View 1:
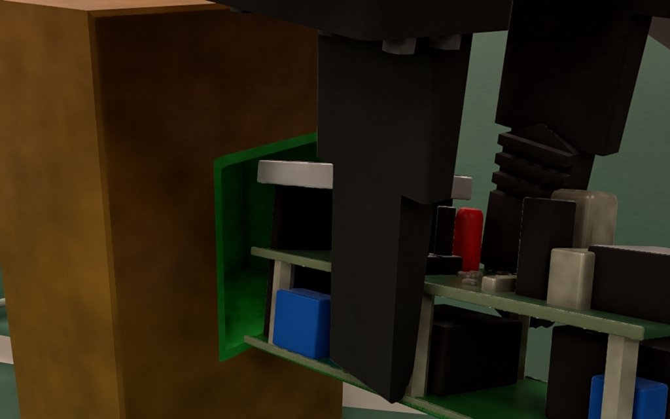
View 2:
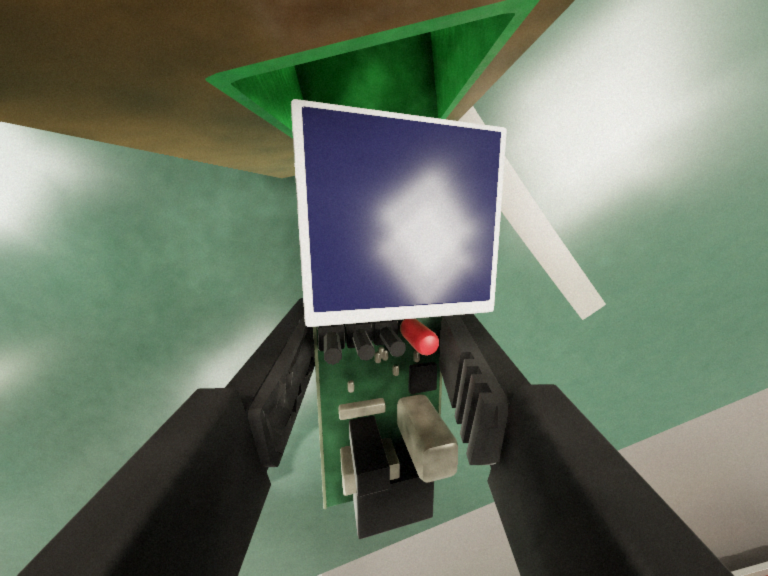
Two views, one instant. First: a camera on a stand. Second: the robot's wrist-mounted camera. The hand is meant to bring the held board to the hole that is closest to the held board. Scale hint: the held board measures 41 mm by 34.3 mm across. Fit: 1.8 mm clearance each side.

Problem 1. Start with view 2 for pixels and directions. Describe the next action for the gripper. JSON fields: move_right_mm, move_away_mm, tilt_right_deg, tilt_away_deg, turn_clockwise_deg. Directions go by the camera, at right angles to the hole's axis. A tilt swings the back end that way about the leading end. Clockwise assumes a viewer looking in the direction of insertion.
{"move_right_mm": 0.4, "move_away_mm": -0.1, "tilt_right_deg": 10, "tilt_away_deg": 12, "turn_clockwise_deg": -15}
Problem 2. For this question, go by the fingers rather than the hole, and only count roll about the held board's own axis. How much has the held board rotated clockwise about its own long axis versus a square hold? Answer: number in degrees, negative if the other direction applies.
13.7
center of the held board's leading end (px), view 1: (311, 251)
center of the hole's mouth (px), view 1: (281, 240)
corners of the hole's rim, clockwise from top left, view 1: (220, 167), (333, 136), (329, 298), (225, 351)
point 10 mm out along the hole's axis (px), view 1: (312, 251)
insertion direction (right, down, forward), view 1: [-0.78, -0.23, 0.59]
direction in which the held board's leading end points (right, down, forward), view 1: [-0.64, -0.08, 0.76]
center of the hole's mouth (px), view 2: (373, 109)
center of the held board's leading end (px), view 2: (380, 160)
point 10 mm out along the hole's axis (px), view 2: (382, 160)
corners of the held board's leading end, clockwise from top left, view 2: (289, 95), (509, 125), (417, 186), (308, 180)
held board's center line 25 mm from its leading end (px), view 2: (381, 268)
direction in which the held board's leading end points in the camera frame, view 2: [-0.01, -0.99, -0.16]
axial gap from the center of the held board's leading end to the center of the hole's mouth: 1.00 cm
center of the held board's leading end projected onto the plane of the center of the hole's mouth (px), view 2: (372, 109)
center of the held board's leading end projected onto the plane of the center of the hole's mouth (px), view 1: (280, 241)
